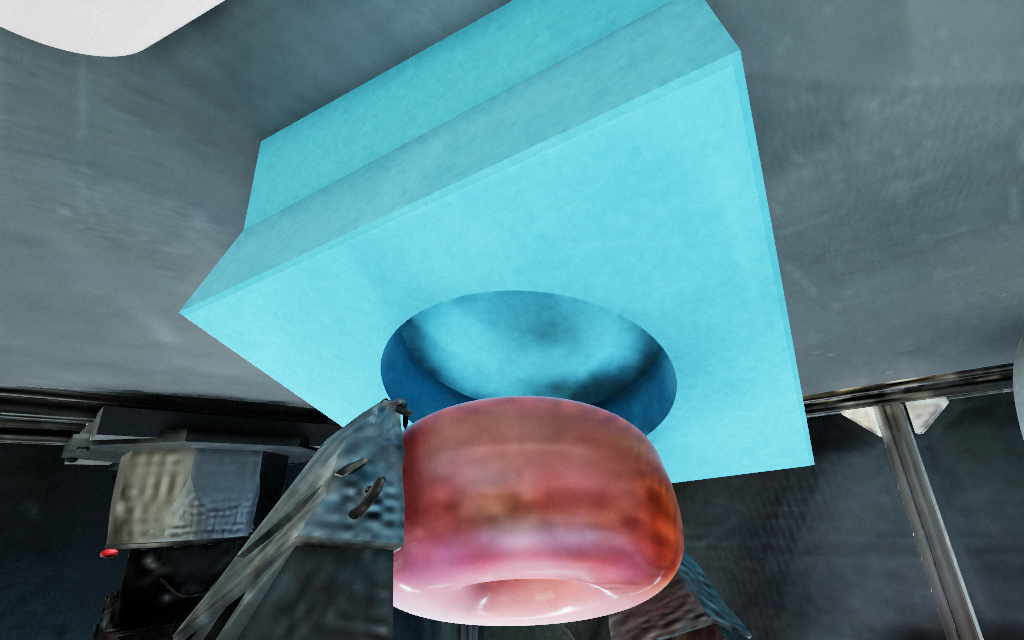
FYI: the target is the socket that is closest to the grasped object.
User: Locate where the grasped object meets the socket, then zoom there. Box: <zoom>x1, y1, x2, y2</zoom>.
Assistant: <zoom>180, 70, 750, 640</zoom>
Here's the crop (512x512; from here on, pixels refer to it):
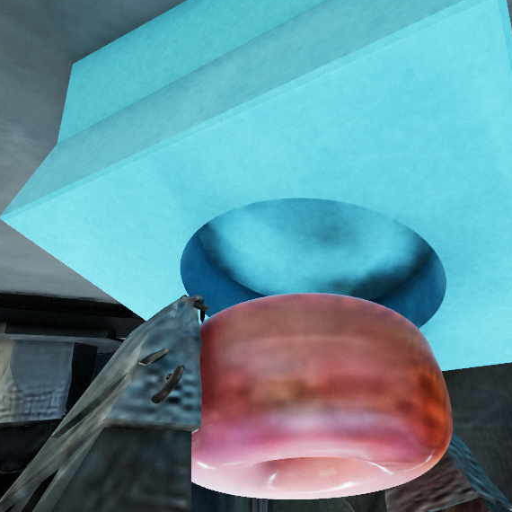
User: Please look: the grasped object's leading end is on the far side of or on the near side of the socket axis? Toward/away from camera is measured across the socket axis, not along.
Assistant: far side
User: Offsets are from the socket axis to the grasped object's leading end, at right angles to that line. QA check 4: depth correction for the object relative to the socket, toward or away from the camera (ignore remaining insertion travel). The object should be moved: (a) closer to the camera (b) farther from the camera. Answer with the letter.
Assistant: a
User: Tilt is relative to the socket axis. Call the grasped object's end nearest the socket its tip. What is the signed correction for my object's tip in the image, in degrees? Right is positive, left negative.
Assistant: 6°
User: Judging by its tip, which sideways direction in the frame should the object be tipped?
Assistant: Right
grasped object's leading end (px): [303, 348]
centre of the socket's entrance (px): [310, 292]
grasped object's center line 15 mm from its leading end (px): [305, 415]
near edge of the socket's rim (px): [318, 198]
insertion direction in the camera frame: [0.09, -0.73, 0.68]
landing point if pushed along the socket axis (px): [306, 307]
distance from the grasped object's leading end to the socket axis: 7 mm
